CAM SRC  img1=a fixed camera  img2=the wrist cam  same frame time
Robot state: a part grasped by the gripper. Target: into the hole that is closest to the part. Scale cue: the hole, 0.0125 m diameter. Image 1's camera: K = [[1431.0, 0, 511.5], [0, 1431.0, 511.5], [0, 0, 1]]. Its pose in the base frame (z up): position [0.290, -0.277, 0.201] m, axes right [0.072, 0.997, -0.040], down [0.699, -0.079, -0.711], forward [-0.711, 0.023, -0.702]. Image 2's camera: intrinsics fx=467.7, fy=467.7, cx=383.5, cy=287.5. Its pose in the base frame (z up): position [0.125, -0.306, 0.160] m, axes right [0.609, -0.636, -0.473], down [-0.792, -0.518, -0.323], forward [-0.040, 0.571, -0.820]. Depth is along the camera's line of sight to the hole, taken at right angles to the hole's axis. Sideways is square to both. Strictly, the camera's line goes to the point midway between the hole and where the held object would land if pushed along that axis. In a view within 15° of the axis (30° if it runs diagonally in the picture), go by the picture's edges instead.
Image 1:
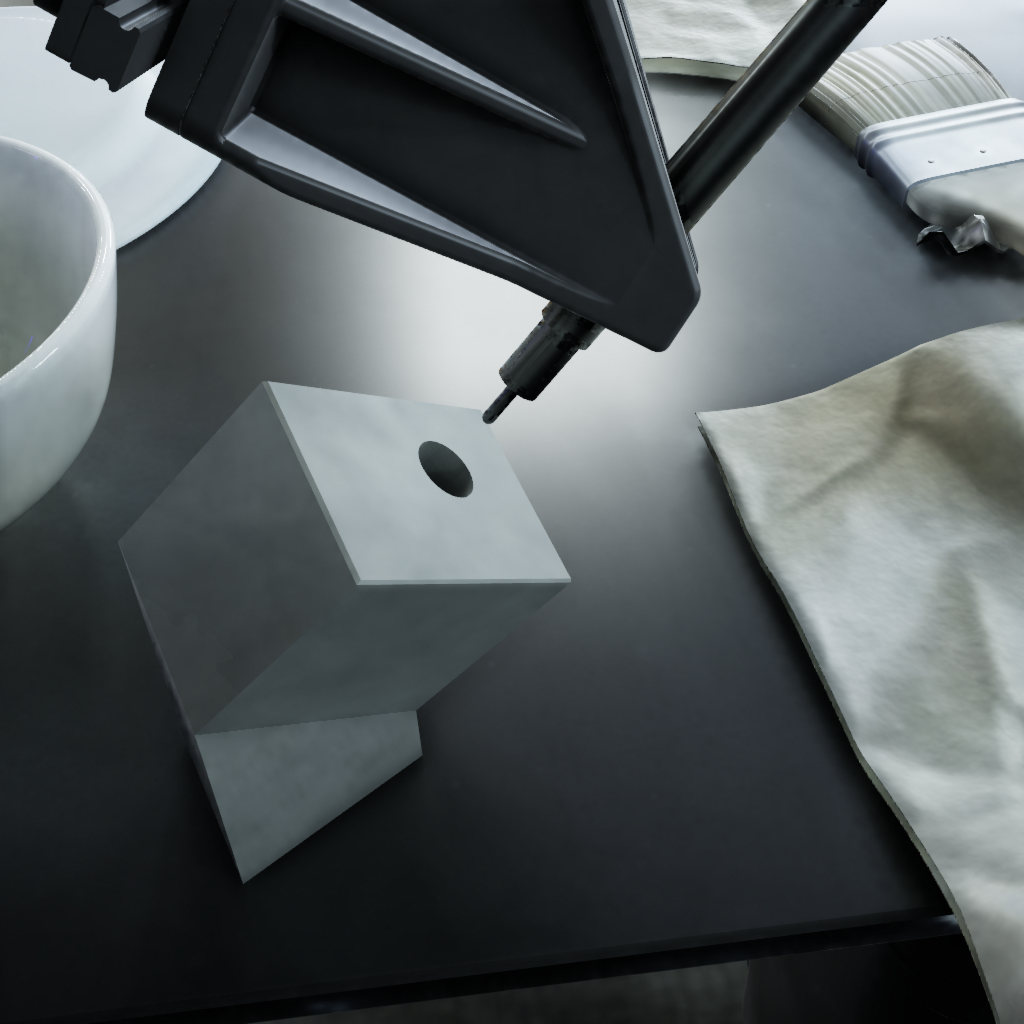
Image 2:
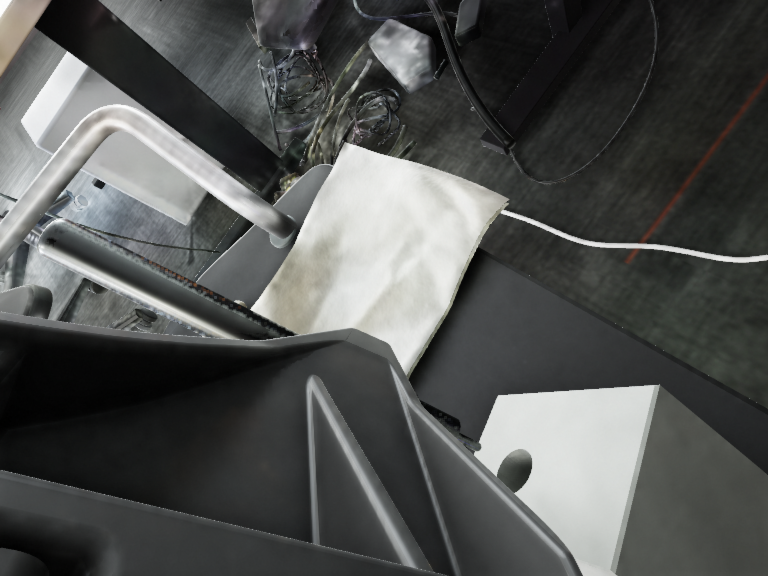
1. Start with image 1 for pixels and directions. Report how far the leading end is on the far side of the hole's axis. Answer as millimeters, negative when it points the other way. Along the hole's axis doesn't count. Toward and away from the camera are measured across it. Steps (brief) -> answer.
Image 1: leading end at (484, 422), hole at (446, 469)
Image 2: leading end at (480, 448), hole at (513, 471)
Let g be the gap along the axis, d the offset away from image 1's camera, and s the offset downward in image 1
s ≈ -1.3 mm
In image 1 it looks 10.4 mm out along the axis: 0.86 g + 0.51 d = 10.4
In image 2 it looks 0.2 mm across the axis (down is positive): 0.73 d - 0.68 s = 0.2
Solving: g = 12.6 mm, d = -0.9 mm
Final answer: -0.9
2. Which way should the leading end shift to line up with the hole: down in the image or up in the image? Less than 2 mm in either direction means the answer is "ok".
ok
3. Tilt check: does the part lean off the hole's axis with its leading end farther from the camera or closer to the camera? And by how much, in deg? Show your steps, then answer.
If it were straight, the part would be seen about 62° from end-on
It's seen about 67° from end-on
Its tail end leans 67 - 62 = 5° farther from the camera, so its leading end points closer to the camera
Final answer: 5° closer
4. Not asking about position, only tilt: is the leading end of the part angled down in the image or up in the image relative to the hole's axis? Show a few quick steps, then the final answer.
Leading end at (484, 422)
50 mm back along its center line: (674, 200)
If it were straight, that would be at (690, 226)
The difference has a component of 29.9 px up in the image
At about 6.42 px/mm, that's 29.9 / 6.42 = 4.7 mm
Its tail end leans asin(4.7 / 50) = 5° that way, so its leading end points down in the image
Final answer: down
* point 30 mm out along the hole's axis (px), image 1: (558, 362)
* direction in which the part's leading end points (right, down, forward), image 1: [-0.61, 0.67, 0.42]
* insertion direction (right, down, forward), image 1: [-0.65, 0.58, 0.50]
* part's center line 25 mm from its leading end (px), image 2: (396, 406)
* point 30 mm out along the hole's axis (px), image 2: (426, 409)
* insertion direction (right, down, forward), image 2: [0.78, 0.59, 0.21]
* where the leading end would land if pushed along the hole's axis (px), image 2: (516, 473)
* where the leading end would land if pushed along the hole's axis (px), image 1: (439, 465)
